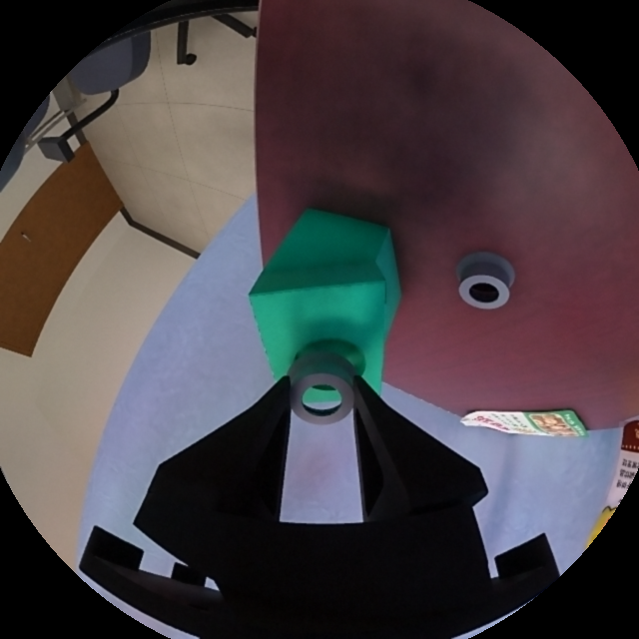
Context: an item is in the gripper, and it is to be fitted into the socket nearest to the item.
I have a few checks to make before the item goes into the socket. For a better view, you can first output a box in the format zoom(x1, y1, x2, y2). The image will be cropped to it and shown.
zoom(240, 300, 390, 450)
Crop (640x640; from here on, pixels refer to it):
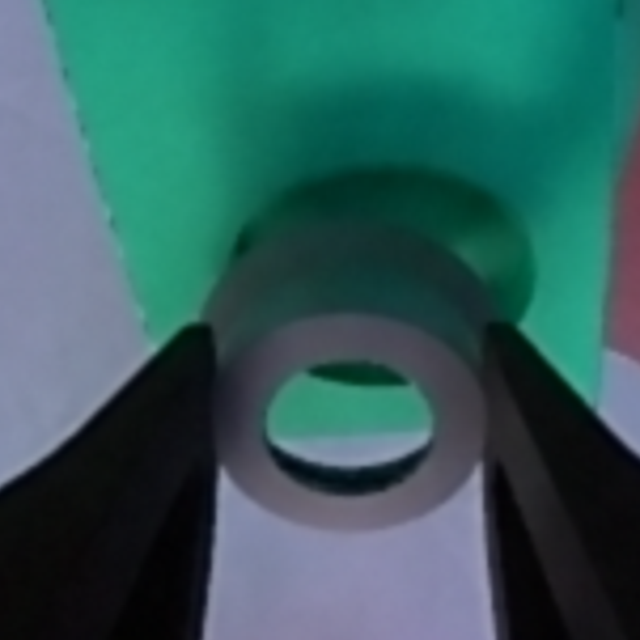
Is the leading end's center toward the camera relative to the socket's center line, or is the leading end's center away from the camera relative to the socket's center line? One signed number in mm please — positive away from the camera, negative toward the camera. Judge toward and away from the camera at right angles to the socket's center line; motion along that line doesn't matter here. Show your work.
Leading end at (349, 357), socket at (381, 286)
Gap along the axis ≈ 7.8 mm
Pushed straight in, it lands at (350, 312)
Its miss has a component of 25.7 px away from the camera
Scale that way ≈ 5.57 px/mm
Offset = 25.7 / 5.57 = 4.6 mm
Final answer: 4.6
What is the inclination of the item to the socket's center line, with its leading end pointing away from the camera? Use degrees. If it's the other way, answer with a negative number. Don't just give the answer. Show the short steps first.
Leading end at (349, 357)
10 mm back along its center line: (349, 404)
If it were straight, that would be at (349, 421)
The difference has a component of 14.0 px toward the camera
At about 5.38 px/mm, that's 14.0 / 5.38 = 2.6 mm
Its rear end leans asin(2.6 / 10) = 15° that way, so its leading end points away from the camera
Final answer: 15
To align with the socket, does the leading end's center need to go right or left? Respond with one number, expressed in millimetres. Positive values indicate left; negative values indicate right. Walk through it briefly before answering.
Leading end at (349, 357), socket at (381, 286)
Gap along the axis ≈ 7.8 mm
Pushed straight in, it lands at (350, 312)
Its miss has a component of 31.9 px left
Scale that way ≈ 7.91 px/mm
Offset = 31.9 / 7.91 = 4.0 mm
Final answer: -4.0
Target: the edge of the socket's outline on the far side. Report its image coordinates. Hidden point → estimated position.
(381, 386)
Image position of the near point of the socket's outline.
(382, 163)
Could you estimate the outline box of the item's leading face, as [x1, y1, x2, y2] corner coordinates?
[194, 218, 504, 476]
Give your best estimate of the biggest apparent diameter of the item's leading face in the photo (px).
309 px
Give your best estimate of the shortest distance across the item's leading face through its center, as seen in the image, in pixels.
257 px
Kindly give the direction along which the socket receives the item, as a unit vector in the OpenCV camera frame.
[0.01, -0.54, 0.84]
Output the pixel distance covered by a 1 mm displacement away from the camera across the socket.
5.7
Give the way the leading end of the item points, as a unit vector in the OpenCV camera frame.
[0.02, -0.31, 0.95]
